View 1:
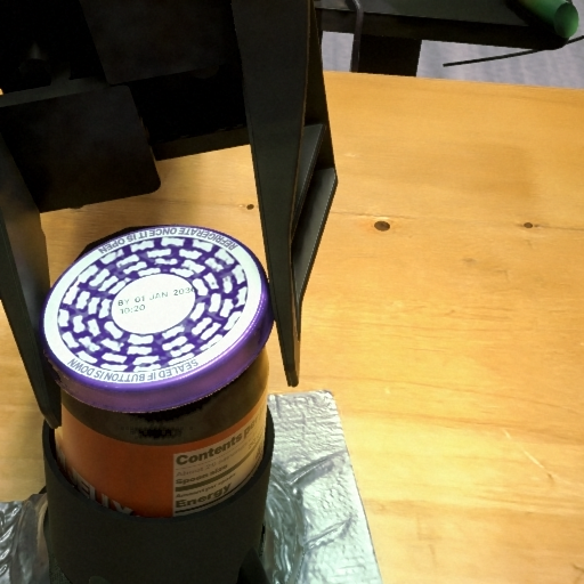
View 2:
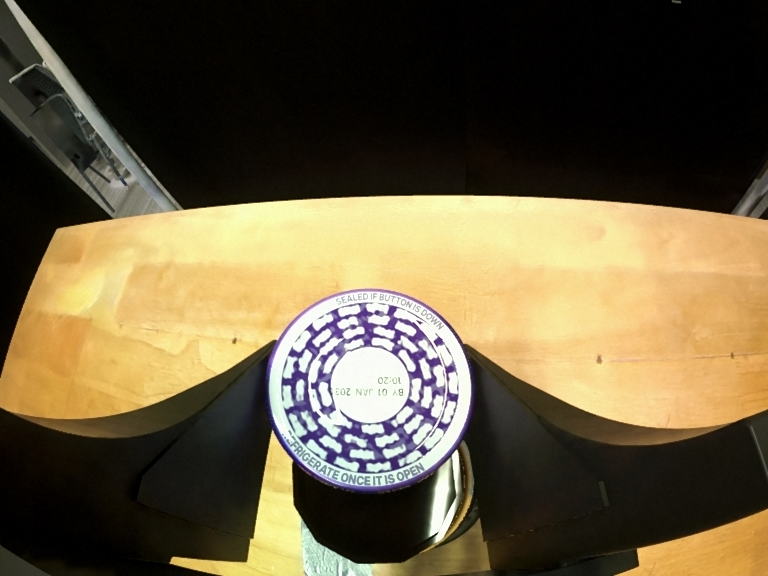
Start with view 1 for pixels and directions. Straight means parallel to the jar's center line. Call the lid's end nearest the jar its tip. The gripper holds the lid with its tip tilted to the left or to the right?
The tip is tilted to the right.
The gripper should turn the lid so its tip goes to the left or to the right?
So the tip goes to the left.
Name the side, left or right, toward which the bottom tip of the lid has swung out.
right
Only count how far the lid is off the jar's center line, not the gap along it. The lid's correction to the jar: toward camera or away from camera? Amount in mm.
Away from camera, 30.4 mm.
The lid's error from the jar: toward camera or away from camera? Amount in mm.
Toward camera, 30.4 mm.
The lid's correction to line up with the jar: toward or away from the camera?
Away
